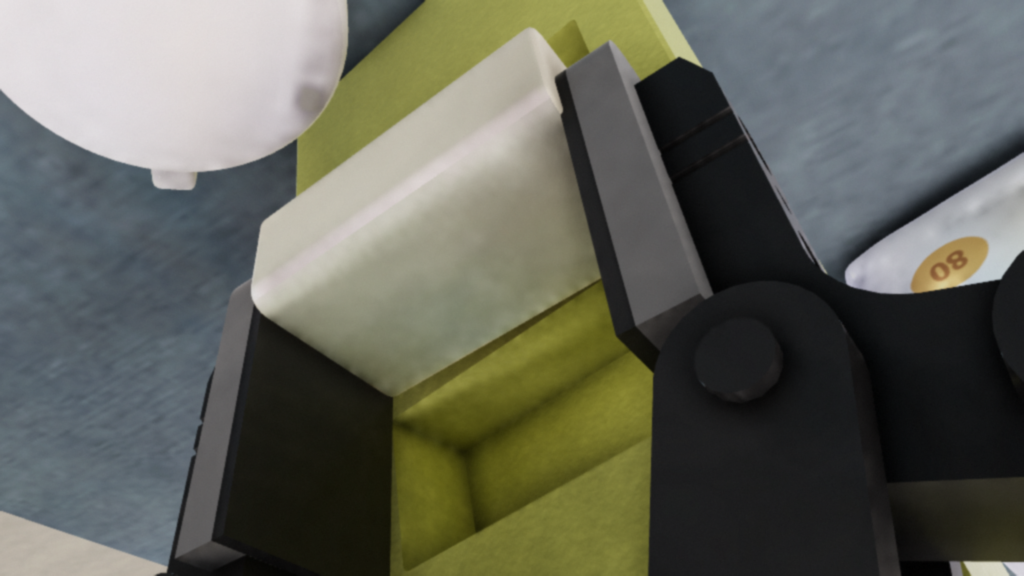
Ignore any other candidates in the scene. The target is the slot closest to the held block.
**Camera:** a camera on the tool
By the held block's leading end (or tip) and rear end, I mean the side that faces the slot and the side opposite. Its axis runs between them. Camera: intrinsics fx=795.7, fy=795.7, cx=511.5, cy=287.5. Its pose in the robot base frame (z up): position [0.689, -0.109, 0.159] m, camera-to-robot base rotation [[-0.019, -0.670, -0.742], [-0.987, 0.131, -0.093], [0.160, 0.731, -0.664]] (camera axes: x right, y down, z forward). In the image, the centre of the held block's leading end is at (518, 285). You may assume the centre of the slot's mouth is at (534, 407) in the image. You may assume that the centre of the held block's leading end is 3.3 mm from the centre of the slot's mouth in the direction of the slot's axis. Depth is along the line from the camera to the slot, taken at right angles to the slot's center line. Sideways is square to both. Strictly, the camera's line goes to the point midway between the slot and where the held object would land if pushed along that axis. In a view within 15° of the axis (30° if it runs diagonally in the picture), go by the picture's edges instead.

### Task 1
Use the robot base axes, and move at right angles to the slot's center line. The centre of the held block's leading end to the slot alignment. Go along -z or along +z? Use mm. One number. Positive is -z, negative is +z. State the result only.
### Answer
-15.3
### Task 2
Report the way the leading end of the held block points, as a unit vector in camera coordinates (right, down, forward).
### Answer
[0.58, 0.53, 0.62]
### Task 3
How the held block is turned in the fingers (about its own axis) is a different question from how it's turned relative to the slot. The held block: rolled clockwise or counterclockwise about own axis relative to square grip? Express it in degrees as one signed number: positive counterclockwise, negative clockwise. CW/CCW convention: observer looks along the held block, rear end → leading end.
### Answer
2
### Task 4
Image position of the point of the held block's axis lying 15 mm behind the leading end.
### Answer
(443, 217)
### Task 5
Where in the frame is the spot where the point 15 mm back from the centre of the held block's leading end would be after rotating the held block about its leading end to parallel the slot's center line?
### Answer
(436, 228)
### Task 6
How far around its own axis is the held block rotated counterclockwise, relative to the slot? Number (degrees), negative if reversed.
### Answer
-1
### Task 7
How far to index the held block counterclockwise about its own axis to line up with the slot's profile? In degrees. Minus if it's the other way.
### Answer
1
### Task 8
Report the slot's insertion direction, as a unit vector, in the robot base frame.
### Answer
[-0.78, -0.63, 0.00]
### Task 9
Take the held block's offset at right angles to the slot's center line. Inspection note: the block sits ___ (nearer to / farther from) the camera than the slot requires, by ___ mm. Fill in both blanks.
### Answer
Farther from, 10.7 mm
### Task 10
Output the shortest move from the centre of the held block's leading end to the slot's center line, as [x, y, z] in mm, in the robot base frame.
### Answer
[-2.2, 2.7, 15.3]
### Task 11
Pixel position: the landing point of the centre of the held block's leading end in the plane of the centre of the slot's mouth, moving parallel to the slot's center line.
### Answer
(533, 296)
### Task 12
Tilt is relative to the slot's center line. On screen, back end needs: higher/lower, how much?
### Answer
Lower, 6°
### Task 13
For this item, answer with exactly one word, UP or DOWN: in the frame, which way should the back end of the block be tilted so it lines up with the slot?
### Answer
DOWN
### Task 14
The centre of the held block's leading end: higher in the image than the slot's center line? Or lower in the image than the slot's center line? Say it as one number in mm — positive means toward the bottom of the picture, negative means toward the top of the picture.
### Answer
-11.6
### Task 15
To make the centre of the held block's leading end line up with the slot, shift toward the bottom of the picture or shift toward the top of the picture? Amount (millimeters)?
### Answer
down, 11.6 mm
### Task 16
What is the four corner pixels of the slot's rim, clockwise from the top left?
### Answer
(391, 420), (669, 234), (736, 388), (403, 573)
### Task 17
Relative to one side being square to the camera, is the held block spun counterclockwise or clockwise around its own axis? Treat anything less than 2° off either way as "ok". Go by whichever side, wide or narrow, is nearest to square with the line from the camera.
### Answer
clockwise
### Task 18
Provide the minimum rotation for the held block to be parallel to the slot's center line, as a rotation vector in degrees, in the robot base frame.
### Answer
[2, -3, 5]
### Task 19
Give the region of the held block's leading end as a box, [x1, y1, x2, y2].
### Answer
[396, 164, 673, 403]
